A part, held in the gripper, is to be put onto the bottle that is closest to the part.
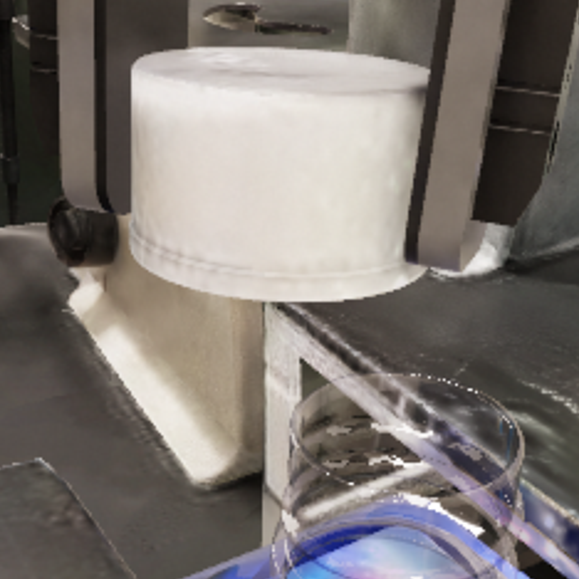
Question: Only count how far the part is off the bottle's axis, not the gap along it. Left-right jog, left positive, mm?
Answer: -19.0 mm
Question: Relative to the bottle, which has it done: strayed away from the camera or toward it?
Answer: away
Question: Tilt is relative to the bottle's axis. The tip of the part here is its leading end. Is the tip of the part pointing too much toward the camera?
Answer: Yes
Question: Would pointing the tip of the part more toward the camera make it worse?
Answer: Yes
